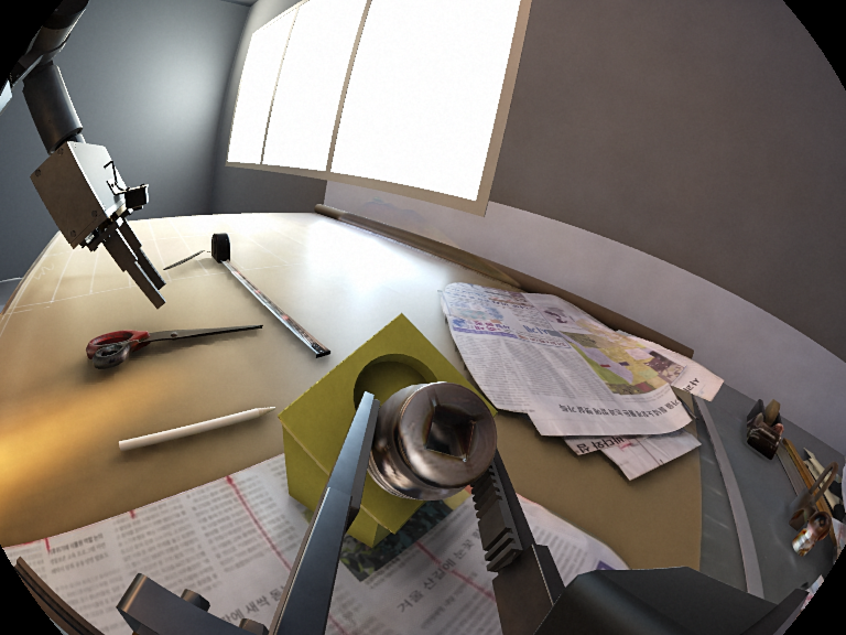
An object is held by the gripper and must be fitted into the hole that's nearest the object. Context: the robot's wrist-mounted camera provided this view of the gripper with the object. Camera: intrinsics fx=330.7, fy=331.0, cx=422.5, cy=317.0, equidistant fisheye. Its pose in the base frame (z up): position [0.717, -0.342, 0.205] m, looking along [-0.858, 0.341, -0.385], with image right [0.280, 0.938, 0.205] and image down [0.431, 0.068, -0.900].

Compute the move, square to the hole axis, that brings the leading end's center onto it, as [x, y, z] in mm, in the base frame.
[-19.9, 1.8, 16.0]
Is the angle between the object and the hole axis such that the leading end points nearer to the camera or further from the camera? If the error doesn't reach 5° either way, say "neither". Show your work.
Leading end at [412, 447]
30 mm back along its center line: [441, 437]
If it were straight, that would be at [440, 440]
The difference has a component of 1.9 px further from the camera
At about 2.8 px/mm, that's 1.9 / 2.8 = 0.7 mm
Its back end leans asin(0.7 / 30) = 1° that way, so its leading end points nearer to the camera
Answer: neither
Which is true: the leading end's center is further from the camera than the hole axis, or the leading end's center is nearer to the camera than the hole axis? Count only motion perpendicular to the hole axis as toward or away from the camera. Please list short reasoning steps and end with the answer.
Leading end at [412, 447], hole at [399, 397]
Gap along the axis ≈ 18.8 mm
Pushed straight in, it lands at [400, 450]
Its miss has a component of 24.2 px nearer to the camera
Scale that way ≈ 2.01 px/mm
Offset = 24.2 / 2.01 = 12.0 mm
Answer: nearer
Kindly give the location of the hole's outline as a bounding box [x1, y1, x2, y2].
[353, 353, 442, 443]
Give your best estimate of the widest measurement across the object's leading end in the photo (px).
102 px
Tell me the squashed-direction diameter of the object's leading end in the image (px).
97 px
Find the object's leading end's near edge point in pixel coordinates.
[367, 471]
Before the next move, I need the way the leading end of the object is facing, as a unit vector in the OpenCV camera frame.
[-0.34, 0.46, 0.82]
